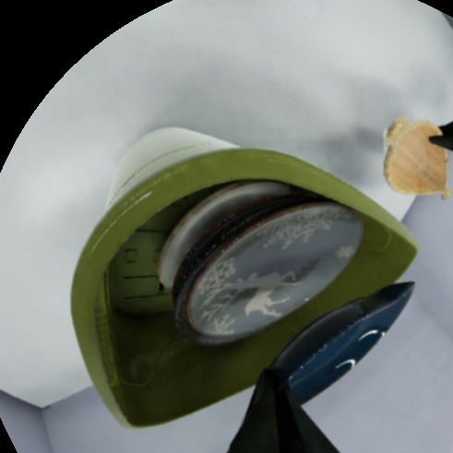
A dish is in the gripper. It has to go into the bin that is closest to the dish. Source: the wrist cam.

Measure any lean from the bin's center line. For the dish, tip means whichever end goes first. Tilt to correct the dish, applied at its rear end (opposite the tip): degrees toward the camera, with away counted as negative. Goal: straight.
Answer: -8°
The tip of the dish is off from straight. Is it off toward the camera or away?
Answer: away
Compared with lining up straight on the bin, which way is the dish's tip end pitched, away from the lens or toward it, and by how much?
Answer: Away from the lens, 8°
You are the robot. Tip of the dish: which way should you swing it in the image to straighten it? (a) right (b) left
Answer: a
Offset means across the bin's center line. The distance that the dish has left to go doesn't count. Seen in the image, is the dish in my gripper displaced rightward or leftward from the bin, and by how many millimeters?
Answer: Leftward, 1.8 mm
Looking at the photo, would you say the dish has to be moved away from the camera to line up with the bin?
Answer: Yes
